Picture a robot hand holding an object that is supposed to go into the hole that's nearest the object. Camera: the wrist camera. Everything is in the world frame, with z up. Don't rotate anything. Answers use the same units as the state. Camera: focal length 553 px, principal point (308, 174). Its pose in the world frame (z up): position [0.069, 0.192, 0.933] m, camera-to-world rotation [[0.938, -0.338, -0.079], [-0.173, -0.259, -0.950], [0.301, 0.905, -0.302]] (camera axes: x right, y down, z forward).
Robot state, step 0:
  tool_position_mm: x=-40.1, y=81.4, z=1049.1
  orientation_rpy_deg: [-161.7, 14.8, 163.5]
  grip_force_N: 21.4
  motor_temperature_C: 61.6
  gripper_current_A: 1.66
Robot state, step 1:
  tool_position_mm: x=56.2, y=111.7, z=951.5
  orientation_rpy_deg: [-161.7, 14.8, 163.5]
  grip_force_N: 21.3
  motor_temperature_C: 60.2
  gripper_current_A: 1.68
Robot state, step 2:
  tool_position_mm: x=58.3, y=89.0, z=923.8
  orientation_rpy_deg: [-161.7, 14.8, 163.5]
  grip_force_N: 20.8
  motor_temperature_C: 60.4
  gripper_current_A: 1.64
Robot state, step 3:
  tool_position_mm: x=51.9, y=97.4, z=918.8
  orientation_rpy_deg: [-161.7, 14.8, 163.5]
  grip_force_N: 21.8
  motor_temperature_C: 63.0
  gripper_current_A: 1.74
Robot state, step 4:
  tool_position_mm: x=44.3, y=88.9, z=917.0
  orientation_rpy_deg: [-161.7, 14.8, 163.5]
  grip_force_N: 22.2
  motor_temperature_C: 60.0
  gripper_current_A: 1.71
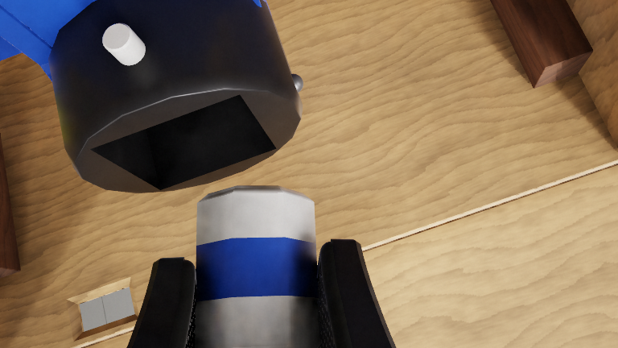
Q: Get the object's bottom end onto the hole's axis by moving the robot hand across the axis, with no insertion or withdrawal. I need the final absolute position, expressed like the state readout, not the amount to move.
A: x=36.2, y=92.9, z=917.0
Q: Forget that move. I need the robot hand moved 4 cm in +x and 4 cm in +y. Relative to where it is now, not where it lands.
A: x=40.0, y=40.0, z=0.0
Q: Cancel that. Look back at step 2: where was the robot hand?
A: x=58.3, y=89.0, z=923.8
